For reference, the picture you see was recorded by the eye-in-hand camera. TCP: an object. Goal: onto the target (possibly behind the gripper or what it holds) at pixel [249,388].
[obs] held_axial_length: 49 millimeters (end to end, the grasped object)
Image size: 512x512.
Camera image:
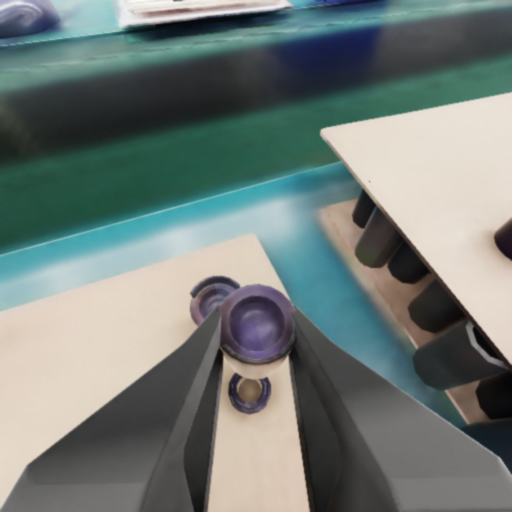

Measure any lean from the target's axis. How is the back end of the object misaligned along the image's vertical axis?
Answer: Tilted down
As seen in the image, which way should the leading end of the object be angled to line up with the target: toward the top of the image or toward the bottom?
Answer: bottom
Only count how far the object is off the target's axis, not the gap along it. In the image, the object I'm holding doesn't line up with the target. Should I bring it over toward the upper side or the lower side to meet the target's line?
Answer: lower
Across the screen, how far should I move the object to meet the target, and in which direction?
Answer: 3.0 mm to the left
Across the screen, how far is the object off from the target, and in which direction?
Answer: 3.0 mm to the right
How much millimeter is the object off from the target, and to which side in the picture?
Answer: 3.0 mm to the right
